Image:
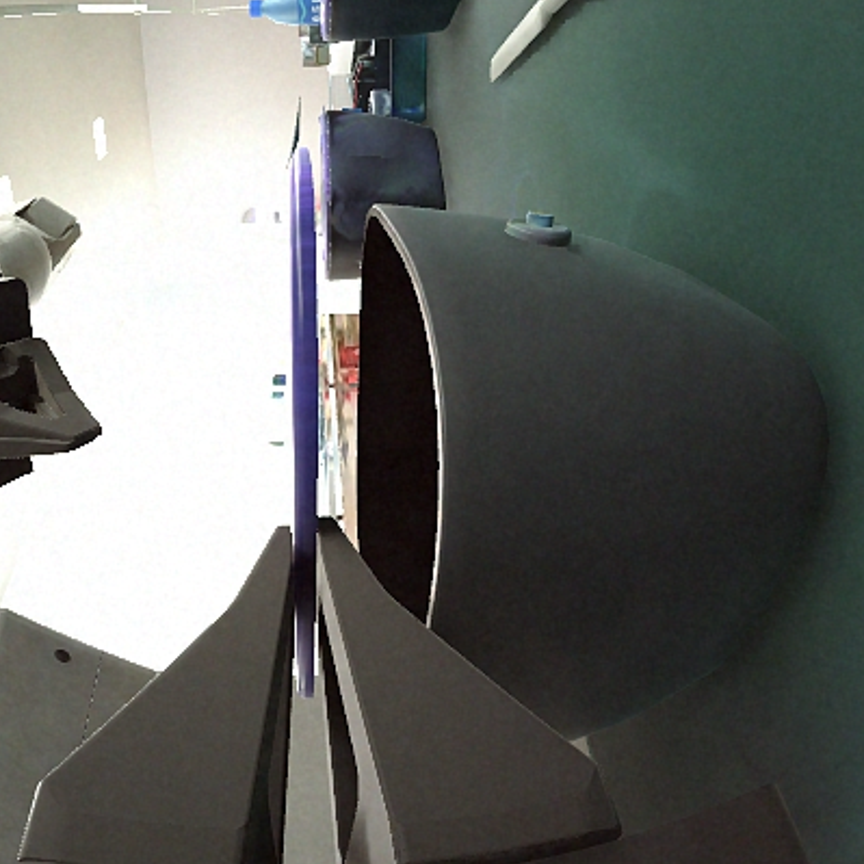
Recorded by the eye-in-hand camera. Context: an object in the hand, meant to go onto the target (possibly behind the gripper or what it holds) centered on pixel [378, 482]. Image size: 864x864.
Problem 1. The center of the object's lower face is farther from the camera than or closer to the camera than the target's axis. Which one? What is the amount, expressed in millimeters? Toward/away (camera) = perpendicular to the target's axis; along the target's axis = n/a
Hard to tell from this view: somewhere between 3.0 mm farther and 22.0 mm farther. A closer look or another angle would help.

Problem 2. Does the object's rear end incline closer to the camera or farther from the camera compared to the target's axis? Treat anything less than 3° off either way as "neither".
neither

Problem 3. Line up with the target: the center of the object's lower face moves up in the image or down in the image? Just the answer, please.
Down

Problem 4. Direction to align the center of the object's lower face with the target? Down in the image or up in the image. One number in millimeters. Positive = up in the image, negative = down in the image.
-21.9

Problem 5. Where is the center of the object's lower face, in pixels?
(310, 406)

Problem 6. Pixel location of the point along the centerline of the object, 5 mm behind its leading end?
(293, 406)

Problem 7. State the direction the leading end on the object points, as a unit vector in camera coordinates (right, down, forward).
[1.00, -0.01, 0.00]

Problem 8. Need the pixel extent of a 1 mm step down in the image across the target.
3.6

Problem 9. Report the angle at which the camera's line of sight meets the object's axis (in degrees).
89°

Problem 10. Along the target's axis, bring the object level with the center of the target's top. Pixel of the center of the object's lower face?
(374, 405)
